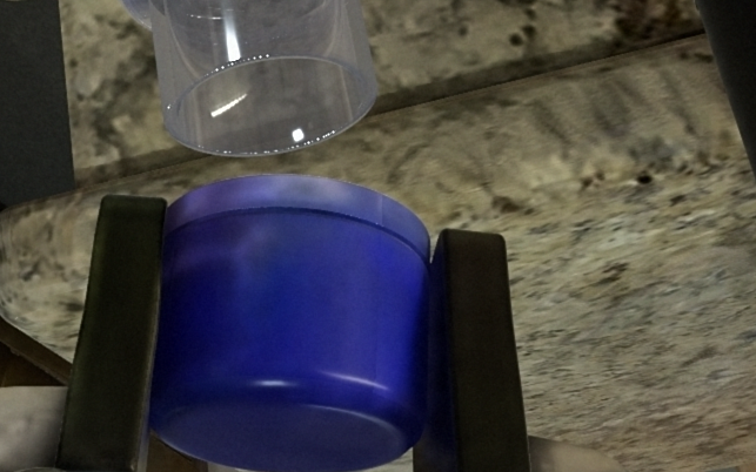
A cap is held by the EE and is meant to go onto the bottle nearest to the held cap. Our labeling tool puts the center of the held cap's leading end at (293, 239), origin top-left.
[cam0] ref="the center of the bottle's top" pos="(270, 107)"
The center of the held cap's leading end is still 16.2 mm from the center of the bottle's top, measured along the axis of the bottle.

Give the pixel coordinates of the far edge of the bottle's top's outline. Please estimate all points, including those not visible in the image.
(278, 154)
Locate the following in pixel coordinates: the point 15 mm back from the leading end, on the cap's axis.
(285, 364)
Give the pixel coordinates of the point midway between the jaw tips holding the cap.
(289, 267)
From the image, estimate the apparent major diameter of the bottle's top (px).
215
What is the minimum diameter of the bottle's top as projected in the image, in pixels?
102
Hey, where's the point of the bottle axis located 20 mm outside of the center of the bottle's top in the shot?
(296, 265)
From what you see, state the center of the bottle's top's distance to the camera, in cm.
15.0 cm
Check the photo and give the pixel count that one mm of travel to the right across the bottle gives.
8.6
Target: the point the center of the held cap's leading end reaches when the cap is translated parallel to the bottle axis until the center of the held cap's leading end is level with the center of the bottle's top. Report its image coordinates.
(272, 114)
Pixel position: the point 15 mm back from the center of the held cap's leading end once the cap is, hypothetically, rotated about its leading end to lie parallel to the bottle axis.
(314, 366)
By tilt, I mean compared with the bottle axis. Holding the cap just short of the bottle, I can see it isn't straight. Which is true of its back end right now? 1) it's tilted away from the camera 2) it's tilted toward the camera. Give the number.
2
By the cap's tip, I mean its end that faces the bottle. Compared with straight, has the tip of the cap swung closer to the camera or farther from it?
farther
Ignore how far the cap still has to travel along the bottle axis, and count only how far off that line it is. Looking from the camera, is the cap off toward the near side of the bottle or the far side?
Far side
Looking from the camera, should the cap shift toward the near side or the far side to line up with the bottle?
Near side
